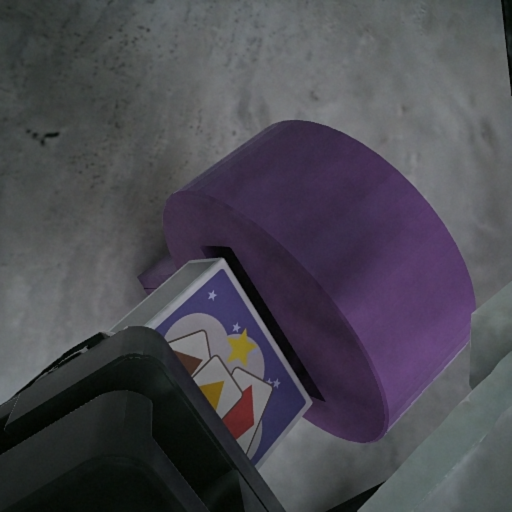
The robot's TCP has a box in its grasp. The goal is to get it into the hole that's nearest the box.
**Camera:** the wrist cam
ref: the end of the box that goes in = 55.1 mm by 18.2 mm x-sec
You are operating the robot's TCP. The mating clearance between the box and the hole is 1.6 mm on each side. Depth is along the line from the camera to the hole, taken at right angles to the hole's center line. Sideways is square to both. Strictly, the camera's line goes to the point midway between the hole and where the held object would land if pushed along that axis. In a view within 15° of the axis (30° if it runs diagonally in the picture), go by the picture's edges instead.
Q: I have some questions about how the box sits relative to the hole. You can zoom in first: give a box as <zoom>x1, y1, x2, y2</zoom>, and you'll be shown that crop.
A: <zoom>100, 160, 370, 430</zoom>
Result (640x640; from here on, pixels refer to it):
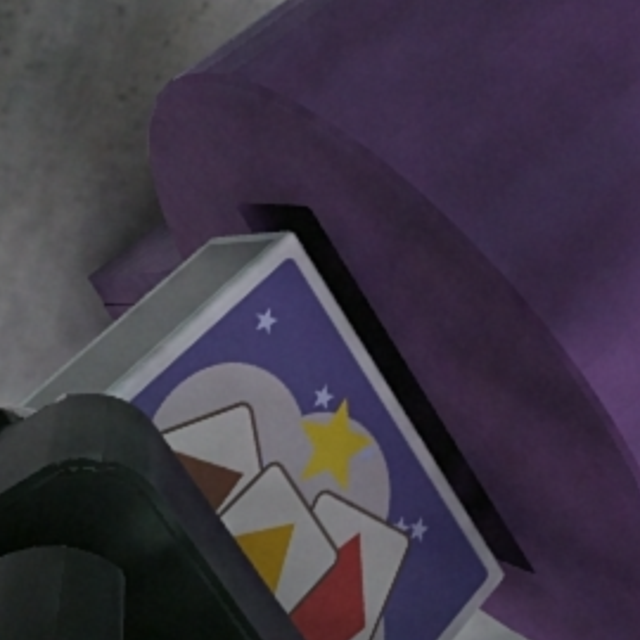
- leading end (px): (363, 405)
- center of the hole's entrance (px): (384, 388)
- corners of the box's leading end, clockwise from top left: (214, 234), (295, 226), (509, 573), (420, 556)
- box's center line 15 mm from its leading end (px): (286, 484)
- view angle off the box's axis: 63.6°
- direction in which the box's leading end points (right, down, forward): [0.63, -0.58, 0.52]
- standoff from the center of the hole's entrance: 3.8 mm
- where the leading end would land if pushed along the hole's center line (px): (384, 387)
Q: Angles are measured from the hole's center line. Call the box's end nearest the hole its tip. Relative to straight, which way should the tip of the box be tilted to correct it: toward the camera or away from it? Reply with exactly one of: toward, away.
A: toward
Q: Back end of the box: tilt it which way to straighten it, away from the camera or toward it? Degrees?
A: Away from the camera, 8.4°
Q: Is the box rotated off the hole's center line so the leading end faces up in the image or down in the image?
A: up
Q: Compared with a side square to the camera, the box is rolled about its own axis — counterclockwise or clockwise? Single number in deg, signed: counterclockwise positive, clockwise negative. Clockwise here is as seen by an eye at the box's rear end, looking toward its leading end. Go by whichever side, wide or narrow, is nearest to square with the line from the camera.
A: -27.6
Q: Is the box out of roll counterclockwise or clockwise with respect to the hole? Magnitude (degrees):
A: 0.5° clockwise
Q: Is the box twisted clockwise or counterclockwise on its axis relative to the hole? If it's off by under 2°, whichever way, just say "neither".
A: neither
